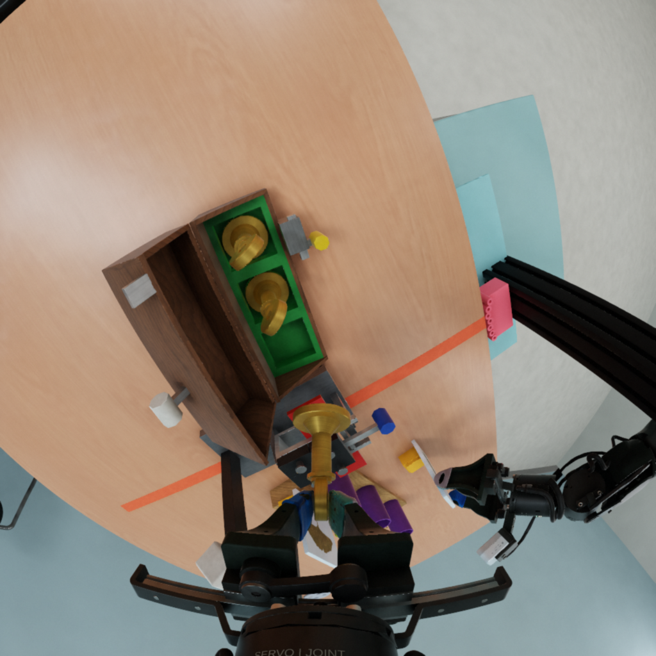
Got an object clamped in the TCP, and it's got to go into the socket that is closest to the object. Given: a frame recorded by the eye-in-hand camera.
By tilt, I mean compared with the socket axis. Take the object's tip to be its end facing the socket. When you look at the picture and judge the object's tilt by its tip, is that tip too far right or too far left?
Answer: The tip is too far right.
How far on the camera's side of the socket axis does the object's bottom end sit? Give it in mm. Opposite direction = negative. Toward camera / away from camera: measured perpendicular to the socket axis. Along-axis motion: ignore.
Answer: -2
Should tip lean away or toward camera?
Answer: away
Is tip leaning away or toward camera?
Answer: toward
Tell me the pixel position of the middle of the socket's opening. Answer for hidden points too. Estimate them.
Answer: (288, 344)
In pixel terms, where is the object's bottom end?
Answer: (321, 416)
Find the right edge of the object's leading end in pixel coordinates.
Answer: (350, 414)
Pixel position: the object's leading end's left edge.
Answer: (293, 417)
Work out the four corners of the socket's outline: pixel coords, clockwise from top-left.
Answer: (259, 334), (302, 316), (316, 353), (276, 369)
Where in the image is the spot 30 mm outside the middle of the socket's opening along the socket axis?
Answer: (294, 360)
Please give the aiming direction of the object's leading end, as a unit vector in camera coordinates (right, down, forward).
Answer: [0.00, -0.75, 0.66]
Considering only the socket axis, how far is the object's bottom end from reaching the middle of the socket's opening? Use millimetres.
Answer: 106 mm
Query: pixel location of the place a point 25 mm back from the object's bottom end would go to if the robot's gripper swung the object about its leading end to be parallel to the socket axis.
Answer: (331, 441)
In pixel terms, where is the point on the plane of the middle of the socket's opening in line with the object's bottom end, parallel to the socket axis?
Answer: (295, 343)
